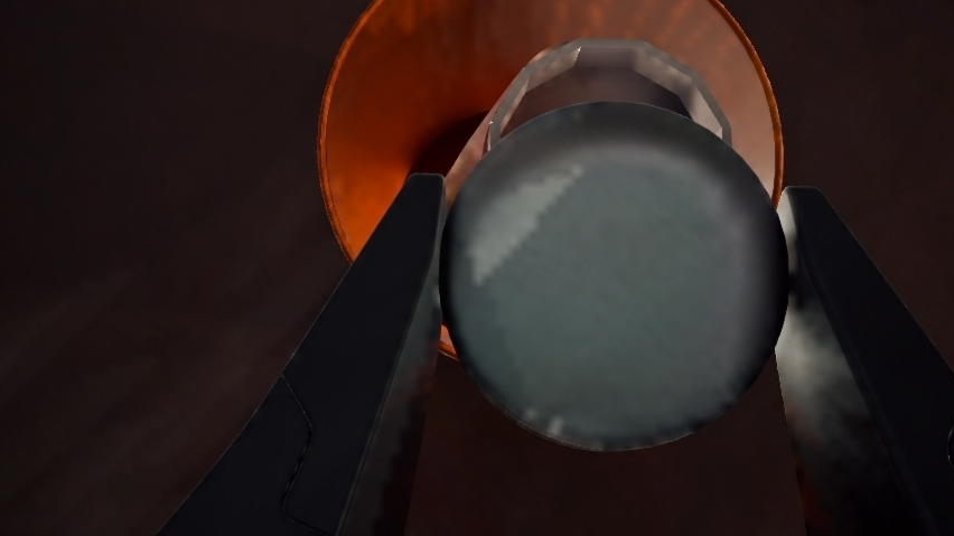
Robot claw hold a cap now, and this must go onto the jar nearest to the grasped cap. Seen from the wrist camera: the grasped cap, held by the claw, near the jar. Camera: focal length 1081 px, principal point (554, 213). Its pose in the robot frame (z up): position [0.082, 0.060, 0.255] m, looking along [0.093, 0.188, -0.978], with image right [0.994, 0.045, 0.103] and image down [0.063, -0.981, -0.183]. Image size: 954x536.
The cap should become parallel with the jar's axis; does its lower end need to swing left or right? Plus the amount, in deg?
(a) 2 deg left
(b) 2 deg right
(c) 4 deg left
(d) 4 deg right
c
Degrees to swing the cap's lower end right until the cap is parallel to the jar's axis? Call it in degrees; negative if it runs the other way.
-4
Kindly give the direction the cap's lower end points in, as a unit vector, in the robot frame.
[0.07, -0.02, -1.00]
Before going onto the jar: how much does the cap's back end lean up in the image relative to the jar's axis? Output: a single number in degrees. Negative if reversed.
1
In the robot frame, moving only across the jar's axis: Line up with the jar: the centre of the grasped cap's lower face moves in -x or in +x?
+x
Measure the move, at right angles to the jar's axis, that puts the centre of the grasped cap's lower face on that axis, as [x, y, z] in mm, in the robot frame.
[2.1, 20.0, 0.0]
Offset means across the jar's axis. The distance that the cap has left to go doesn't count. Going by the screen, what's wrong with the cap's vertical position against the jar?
It's low
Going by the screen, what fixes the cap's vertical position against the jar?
Bring it higher
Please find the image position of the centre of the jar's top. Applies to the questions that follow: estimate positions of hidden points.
(612, 155)
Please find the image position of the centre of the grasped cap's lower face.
(606, 283)
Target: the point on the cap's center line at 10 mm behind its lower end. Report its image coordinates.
(613, 271)
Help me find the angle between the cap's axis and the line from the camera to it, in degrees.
9 deg
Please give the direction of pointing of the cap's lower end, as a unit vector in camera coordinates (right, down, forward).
[-0.04, 0.20, 0.98]
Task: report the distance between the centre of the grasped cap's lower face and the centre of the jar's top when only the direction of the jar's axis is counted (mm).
12.3 mm
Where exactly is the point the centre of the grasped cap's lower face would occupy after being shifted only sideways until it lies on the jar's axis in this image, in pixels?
(627, 133)
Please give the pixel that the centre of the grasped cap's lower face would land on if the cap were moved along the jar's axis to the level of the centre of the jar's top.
(593, 294)
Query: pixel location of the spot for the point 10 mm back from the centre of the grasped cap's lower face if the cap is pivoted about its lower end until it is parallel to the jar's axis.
(618, 273)
